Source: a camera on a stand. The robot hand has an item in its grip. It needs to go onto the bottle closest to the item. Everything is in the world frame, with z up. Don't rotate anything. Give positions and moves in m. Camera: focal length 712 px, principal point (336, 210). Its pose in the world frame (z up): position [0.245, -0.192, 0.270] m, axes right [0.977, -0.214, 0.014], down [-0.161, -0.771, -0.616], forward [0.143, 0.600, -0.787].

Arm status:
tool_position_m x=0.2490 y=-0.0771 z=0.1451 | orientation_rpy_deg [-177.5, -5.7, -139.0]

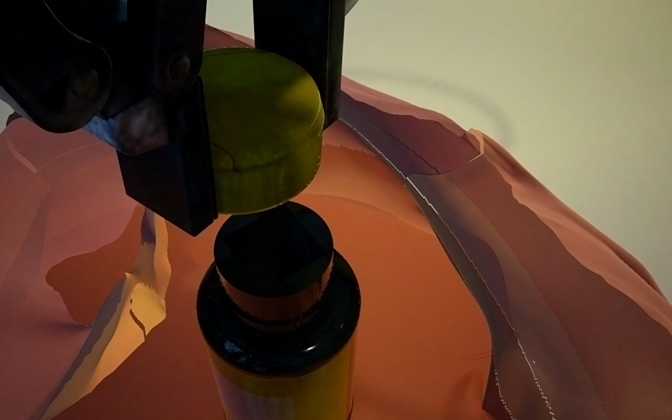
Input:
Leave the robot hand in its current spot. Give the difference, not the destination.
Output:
x=0.0000 y=0.0000 z=0.0000
